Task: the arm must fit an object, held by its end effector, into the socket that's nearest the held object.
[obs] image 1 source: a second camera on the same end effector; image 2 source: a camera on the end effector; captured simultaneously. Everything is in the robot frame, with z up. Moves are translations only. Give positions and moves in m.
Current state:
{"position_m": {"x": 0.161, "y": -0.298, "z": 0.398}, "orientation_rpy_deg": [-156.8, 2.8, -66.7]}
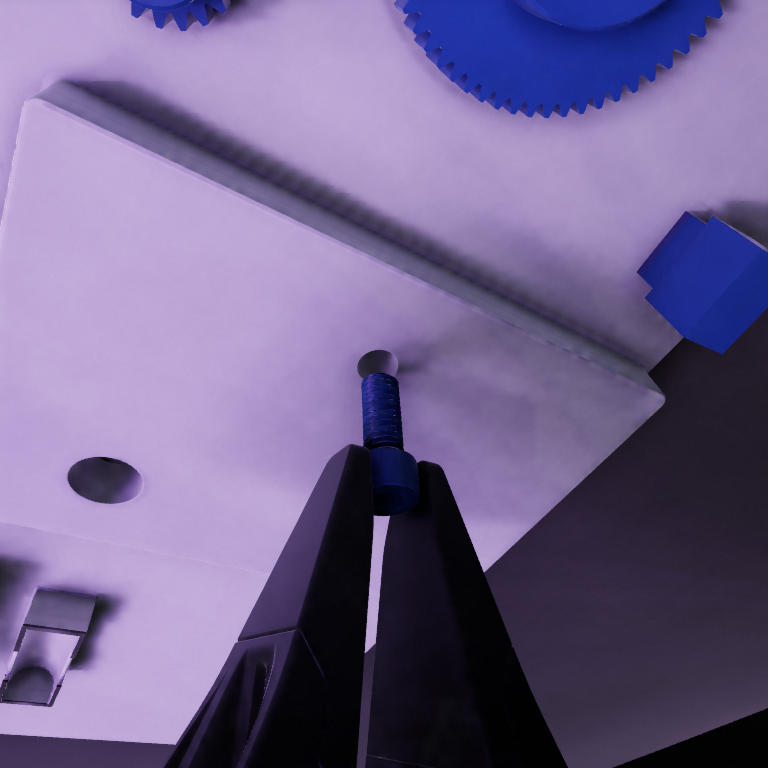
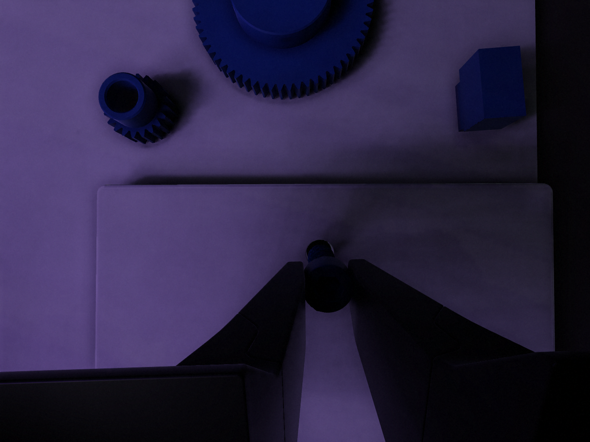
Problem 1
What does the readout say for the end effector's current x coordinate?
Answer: 0.161 m
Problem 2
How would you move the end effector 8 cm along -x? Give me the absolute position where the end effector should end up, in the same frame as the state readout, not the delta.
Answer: {"x": 0.081, "y": -0.298, "z": 0.398}
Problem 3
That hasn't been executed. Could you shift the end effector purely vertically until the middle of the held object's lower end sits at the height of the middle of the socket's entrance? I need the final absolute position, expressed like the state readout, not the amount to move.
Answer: {"x": 0.161, "y": -0.298, "z": 0.393}
